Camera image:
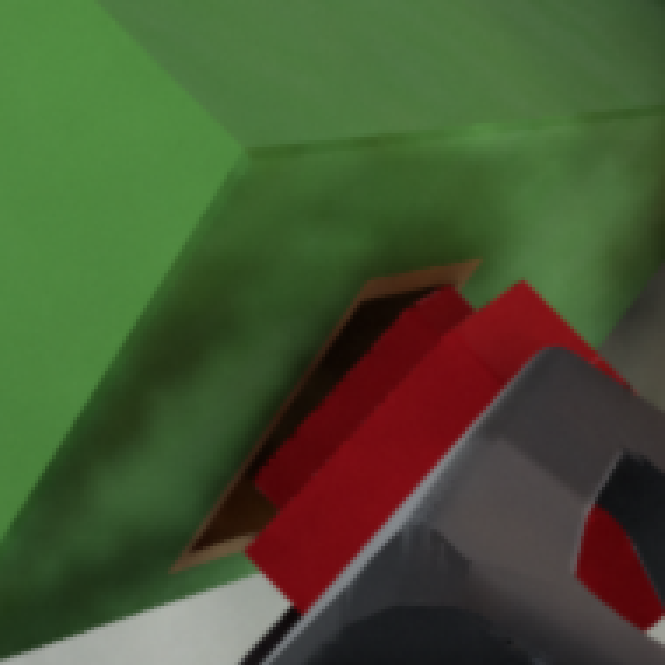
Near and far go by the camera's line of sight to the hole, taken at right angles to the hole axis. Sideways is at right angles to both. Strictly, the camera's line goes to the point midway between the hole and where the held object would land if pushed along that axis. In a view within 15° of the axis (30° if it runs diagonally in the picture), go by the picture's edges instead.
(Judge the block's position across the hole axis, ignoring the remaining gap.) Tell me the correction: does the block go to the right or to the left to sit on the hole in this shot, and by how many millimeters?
To the left, 4 millimeters

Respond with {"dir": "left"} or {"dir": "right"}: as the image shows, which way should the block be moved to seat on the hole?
{"dir": "left"}

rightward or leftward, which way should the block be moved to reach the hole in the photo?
leftward

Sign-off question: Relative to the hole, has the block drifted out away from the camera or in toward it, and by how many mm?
In toward the camera, 11 mm

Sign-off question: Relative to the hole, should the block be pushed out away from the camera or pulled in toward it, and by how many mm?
Out away from the camera, 11 mm

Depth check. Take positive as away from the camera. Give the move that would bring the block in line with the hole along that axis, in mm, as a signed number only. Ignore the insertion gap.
+11

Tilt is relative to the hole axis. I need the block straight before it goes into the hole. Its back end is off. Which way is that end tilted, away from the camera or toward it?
Away from the camera.

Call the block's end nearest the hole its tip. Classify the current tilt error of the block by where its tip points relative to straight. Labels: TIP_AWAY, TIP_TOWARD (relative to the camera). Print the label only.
TIP_TOWARD
